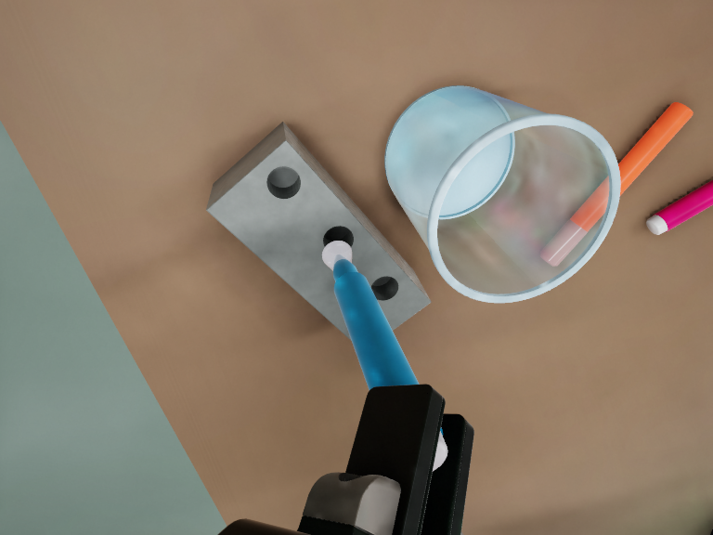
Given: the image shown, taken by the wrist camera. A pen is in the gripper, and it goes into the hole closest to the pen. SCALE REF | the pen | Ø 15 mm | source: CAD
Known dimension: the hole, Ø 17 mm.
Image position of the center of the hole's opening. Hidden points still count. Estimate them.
(338,240)

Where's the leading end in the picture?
(336,252)

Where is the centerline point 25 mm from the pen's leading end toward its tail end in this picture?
(346,276)

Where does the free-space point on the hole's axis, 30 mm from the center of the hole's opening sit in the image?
(346,266)

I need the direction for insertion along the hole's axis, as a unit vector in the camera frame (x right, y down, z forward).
[-0.17, -0.49, 0.85]

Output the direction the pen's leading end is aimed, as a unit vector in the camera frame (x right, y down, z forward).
[-0.22, -0.45, 0.87]

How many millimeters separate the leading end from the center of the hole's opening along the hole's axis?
27.3 mm

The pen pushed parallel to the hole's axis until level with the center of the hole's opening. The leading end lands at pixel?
(329,229)

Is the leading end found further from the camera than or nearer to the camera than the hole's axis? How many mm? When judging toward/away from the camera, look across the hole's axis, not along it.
7.7 mm nearer

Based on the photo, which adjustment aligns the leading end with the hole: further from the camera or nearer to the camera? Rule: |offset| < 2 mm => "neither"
Further

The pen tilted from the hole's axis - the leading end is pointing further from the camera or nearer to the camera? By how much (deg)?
2° further

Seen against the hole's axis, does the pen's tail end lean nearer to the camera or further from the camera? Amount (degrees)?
2° nearer

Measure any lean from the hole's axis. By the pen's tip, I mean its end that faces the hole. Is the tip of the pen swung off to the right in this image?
No.
